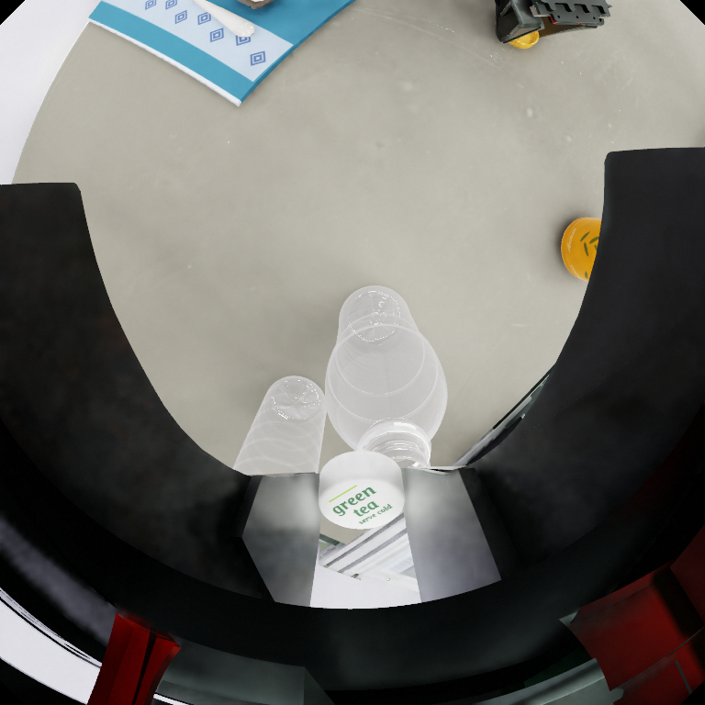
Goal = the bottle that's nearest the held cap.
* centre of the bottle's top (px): [397, 479]
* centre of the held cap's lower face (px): [360, 480]
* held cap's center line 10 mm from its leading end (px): [361, 501]
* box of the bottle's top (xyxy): [366, 456, 429, 499]
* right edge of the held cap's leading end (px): [402, 476]
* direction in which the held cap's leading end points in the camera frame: [-0.01, -0.42, 0.91]
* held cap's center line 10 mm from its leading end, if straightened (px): [360, 500]
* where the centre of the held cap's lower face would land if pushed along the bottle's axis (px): [360, 471]
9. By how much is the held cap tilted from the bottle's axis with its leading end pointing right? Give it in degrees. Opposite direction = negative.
-1.2
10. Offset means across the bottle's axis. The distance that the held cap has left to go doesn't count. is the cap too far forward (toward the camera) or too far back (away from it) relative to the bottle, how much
too far forward, 6 mm
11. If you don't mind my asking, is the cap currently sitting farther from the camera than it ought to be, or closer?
closer
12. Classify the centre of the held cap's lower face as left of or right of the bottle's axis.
left
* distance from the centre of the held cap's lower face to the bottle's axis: 15 mm
